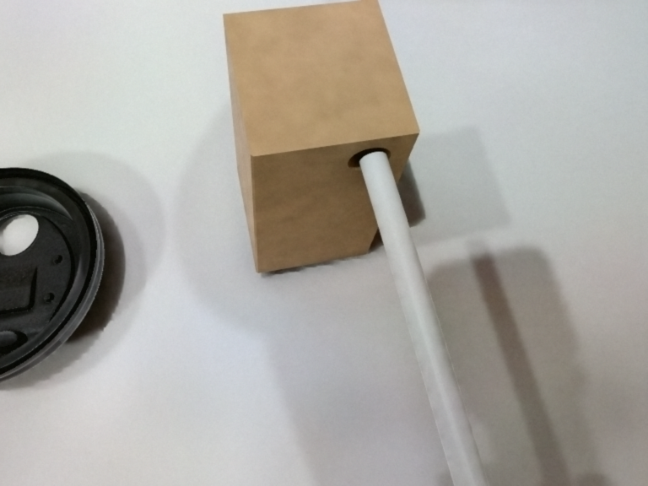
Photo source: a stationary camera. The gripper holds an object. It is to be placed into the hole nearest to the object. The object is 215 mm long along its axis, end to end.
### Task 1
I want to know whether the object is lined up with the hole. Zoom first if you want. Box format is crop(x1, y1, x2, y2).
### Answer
crop(320, 110, 440, 230)
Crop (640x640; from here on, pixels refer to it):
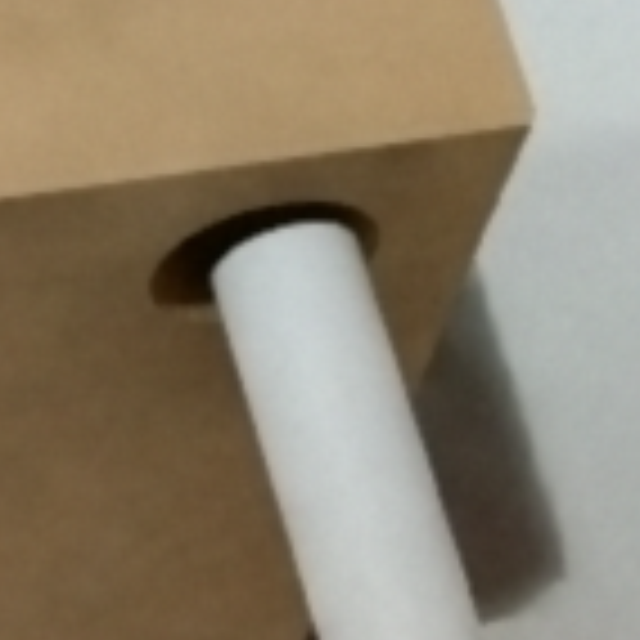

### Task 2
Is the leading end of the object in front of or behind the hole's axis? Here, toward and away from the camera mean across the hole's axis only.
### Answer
in front

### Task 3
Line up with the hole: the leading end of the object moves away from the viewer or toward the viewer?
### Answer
away

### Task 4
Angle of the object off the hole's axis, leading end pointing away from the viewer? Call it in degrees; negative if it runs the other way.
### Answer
-1

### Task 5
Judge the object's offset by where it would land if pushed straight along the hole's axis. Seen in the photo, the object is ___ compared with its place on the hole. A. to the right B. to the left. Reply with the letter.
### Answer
A

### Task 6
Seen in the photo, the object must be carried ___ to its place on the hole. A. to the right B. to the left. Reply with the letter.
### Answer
B

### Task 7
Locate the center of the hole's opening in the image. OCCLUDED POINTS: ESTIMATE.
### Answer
(264, 263)

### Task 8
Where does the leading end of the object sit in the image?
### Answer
(284, 262)

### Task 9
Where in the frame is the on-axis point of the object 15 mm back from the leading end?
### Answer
(361, 523)

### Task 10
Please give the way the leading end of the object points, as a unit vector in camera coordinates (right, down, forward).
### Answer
[-0.22, -0.91, 0.34]

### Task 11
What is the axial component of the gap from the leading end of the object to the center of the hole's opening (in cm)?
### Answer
0.2 cm

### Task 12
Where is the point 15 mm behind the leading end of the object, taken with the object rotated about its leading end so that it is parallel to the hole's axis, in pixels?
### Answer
(359, 522)

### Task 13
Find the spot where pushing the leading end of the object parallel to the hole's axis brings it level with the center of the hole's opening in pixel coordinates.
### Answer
(276, 232)
